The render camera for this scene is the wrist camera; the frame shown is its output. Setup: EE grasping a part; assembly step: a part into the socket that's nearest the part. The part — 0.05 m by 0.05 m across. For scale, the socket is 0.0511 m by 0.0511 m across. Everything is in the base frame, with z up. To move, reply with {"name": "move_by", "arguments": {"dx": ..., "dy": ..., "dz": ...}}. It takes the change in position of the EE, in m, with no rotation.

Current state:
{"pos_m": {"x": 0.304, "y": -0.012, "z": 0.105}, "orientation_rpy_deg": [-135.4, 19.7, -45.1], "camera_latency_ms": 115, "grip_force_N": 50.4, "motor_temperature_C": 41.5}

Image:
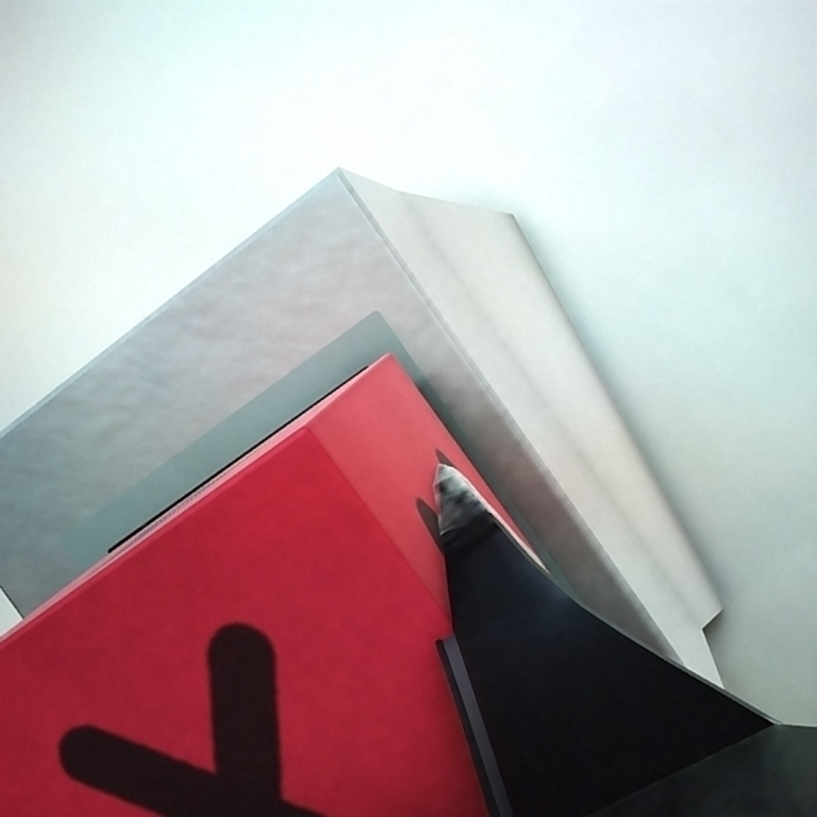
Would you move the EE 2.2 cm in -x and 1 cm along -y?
{"name": "move_by", "arguments": {"dx": -0.022, "dy": -0.010, "dz": 0.000}}
